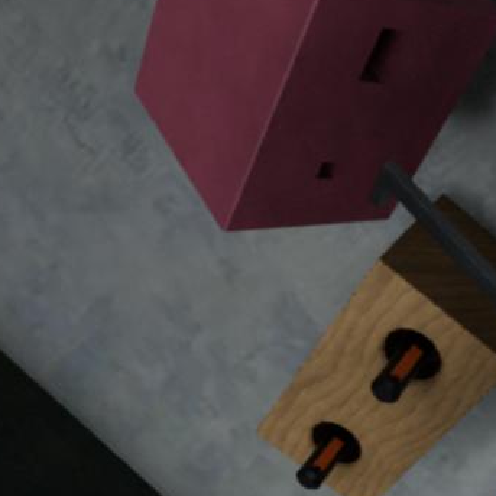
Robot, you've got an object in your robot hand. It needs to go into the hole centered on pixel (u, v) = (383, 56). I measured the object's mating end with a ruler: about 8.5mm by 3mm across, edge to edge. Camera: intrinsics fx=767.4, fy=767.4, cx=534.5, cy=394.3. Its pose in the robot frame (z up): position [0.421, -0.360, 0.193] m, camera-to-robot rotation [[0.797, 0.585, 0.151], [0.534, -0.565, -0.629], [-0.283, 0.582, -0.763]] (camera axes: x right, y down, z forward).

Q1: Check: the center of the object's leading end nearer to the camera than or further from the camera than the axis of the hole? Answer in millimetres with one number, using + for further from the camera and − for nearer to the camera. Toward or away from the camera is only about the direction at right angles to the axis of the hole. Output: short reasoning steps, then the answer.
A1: Leading end at (380, 178), hole at (383, 56)
Gap along the axis ≈ 25.8 mm
Pushed straight in, it lands at (310, 79)
Its miss has a component of 27.1 px nearer to the camera
Scale that way ≈ 3.66 px/mm
Offset = 27.1 / 3.66 = 7.4 mm
Answer: -7.4
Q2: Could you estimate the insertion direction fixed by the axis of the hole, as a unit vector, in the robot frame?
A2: [-0.88, 0.00, -0.48]
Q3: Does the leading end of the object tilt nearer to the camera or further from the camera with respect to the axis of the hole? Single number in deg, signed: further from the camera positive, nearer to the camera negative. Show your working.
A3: If it were straight, the object would be seen about 57° from end-on
It's seen about 63° from end-on
Its rear end leans 63 - 57 = 6° further from the camera, so its leading end points nearer to the camera
Answer: -6
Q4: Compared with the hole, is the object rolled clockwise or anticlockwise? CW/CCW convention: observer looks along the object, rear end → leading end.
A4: anticlockwise
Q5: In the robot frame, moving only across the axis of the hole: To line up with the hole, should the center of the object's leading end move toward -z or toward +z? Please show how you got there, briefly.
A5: Move to the right ≈ 14.1 mm, along [0.29, 0.80, -0.53]
Move further from the camera ≈ 7.4 mm, along [0.38, -0.60, -0.70]
z: 14.1 × -0.53 + 7.4 × -0.7 = -12.7 mm
Answer: -z
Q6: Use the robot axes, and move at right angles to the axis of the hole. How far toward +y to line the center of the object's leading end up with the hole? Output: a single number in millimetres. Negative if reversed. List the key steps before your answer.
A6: Move to the right ≈ 14.1 mm, along [0.29, 0.80, -0.53]
Move further from the camera ≈ 7.4 mm, along [0.38, -0.60, -0.70]
y: 14.1 × 0.8 + 7.4 × -0.6 = 6.8 mm
Answer: 6.8
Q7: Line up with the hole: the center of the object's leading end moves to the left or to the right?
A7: right
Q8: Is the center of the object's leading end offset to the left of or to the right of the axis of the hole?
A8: left
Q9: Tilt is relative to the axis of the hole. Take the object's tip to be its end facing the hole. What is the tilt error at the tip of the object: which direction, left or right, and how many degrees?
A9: Left, 6°
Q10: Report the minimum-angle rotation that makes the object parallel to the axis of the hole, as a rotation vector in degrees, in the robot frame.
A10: [1, -9, -1]
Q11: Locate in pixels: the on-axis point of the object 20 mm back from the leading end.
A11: (452, 257)
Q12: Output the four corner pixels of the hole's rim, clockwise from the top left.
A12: (383, 27), (410, 32), (384, 83), (357, 81)
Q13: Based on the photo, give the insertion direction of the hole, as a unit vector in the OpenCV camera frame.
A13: [-0.56, -0.79, 0.23]
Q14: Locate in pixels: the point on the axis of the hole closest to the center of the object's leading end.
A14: (454, 150)
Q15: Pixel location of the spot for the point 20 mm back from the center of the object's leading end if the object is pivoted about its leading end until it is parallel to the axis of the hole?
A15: (439, 261)
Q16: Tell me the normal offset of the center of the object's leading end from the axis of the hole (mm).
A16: 15.9
